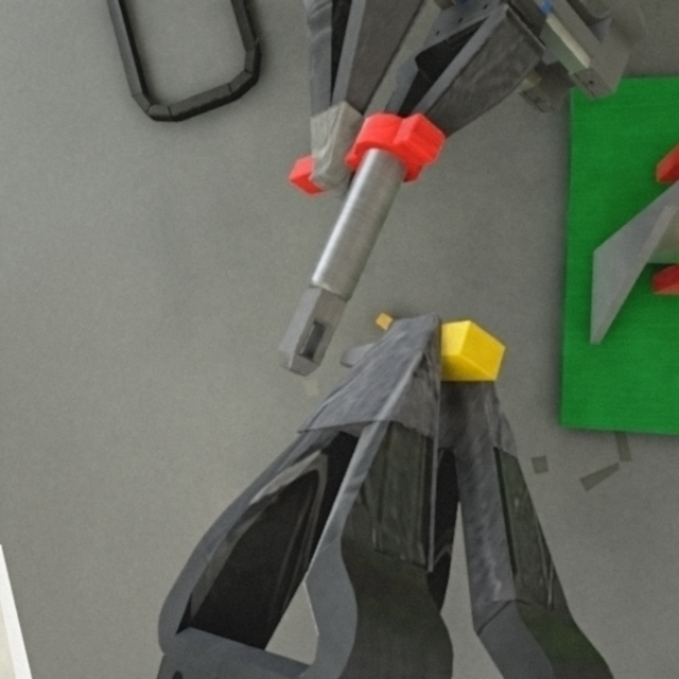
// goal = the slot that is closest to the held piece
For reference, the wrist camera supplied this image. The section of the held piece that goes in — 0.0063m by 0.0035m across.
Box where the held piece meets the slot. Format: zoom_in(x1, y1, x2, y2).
zoom_in(280, 310, 400, 430)
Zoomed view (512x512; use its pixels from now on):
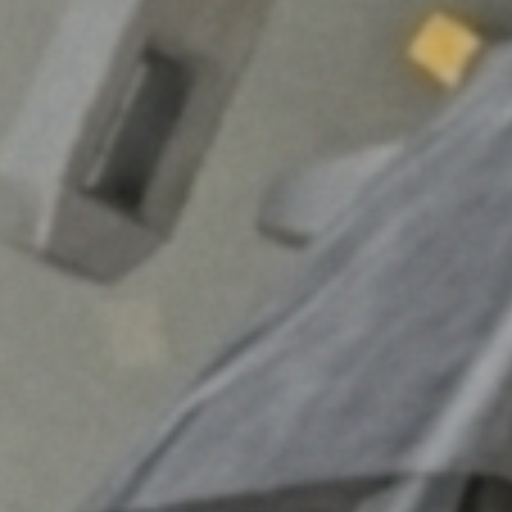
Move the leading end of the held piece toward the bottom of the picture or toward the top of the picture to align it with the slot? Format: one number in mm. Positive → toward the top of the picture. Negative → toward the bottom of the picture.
4
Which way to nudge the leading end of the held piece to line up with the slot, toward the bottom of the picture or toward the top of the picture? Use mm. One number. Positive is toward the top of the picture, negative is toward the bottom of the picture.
4
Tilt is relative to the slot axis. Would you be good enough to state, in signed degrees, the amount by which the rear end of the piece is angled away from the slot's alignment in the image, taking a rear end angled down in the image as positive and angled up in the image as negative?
-8.0°
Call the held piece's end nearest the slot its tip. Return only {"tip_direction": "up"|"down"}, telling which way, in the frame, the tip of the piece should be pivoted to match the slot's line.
{"tip_direction": "up"}
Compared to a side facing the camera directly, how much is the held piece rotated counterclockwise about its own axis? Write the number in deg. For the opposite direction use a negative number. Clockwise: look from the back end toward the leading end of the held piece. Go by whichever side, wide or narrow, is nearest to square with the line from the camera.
-28.8
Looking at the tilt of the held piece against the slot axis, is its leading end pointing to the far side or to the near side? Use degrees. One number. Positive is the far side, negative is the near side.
-2.5
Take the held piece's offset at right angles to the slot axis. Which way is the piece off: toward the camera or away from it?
Away from the camera, 8 mm.
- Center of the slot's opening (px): (151, 128)
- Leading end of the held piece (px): (277, 211)
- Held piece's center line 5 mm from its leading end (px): (326, 208)
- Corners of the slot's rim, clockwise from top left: (155, 38), (212, 70), (147, 217), (88, 187)
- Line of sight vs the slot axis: 29.4°
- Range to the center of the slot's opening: 16.1 cm
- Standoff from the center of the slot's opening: 3 mm
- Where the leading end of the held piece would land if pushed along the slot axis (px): (250, 206)
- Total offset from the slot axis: 9 mm
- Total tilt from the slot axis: 8.4°
